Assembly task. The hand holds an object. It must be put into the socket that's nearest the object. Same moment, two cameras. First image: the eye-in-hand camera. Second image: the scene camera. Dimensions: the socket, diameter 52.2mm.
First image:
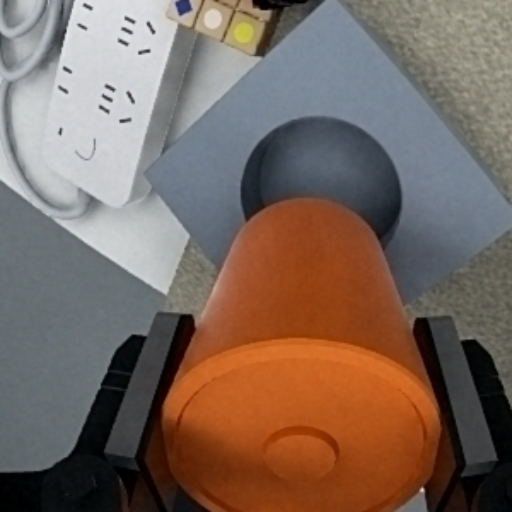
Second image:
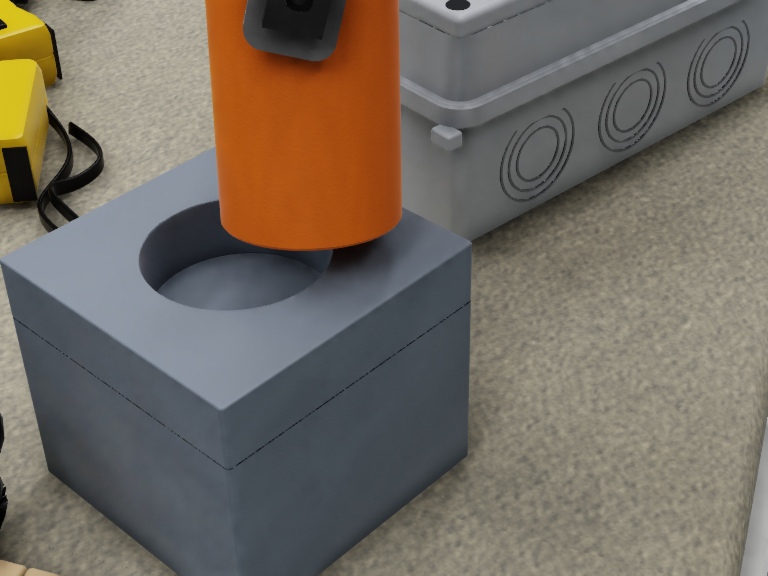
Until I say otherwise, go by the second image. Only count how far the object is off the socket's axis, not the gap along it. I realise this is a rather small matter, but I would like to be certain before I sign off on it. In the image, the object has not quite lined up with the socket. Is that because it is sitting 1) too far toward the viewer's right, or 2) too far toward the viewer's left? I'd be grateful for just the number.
1
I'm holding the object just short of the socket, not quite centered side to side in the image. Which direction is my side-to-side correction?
Leftward.
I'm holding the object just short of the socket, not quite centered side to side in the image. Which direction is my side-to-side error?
Rightward.
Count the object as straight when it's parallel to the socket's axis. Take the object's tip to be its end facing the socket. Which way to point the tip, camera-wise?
Away from the camera.
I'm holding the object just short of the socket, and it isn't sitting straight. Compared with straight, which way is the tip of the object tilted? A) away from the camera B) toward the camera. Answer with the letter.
B
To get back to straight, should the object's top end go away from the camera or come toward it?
Toward
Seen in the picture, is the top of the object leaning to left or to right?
right
